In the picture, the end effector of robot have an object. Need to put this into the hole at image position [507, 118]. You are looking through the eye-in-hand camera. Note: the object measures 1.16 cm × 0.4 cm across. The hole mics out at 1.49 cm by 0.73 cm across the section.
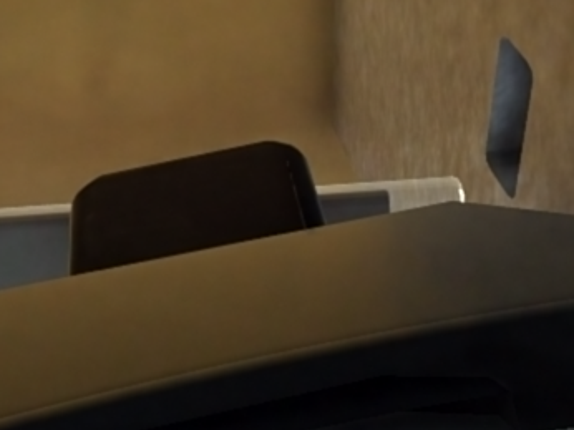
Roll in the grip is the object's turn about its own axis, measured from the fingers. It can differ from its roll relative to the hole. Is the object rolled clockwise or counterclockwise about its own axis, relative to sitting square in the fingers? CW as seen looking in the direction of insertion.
Counterclockwise
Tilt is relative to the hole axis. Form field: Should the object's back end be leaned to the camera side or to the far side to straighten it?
The back end should be leaned 16° to the camera side.
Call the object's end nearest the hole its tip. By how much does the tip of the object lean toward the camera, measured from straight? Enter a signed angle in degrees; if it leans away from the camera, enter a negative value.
16°
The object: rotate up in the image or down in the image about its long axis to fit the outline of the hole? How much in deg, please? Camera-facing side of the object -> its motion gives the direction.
Down, 16°
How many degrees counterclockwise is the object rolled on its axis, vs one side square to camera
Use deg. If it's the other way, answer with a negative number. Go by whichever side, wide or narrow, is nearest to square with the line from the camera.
-26
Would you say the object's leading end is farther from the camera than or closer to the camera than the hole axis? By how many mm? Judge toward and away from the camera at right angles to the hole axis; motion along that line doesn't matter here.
Farther, 6.1 mm
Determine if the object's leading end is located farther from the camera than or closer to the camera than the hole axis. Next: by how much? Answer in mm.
Farther, 6.1 mm
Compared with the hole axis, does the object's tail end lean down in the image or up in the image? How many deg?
Up, 5°
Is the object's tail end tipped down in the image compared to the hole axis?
No
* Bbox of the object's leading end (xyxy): [459, 173, 468, 298]
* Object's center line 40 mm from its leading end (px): x=56, y=264
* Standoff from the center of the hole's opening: 4.0 mm
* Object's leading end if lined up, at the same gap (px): x=468, y=124
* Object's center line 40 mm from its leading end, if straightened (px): x=36, y=311
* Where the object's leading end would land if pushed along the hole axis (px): x=501, y=229
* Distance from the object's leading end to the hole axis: 12.0 mm
